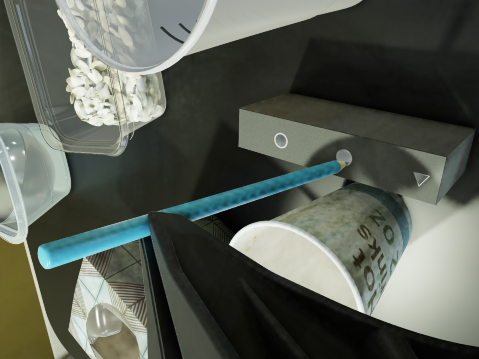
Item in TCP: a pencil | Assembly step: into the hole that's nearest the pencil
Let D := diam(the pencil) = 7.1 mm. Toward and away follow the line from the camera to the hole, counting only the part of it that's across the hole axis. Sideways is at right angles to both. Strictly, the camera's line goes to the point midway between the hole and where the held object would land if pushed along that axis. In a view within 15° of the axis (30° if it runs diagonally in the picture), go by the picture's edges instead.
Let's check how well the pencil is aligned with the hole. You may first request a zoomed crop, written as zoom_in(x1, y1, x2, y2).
zoom_in(300, 110, 400, 210)
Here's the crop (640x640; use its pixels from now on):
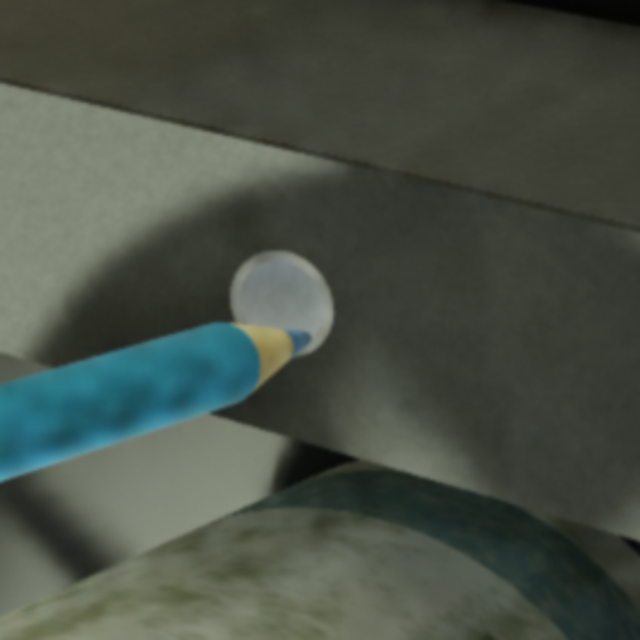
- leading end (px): (306, 337)
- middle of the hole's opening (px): (281, 304)
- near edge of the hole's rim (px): (315, 282)
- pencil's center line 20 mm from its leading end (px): (189, 373)
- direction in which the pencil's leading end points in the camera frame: [0.66, -0.18, 0.73]
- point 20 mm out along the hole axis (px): (174, 369)
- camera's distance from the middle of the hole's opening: 25.9 cm
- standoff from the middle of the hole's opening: 2.4 mm
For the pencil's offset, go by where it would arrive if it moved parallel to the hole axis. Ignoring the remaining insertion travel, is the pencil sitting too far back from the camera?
No.
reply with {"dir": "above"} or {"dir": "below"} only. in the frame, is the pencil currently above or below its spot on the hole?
{"dir": "below"}
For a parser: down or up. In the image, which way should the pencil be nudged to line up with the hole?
up
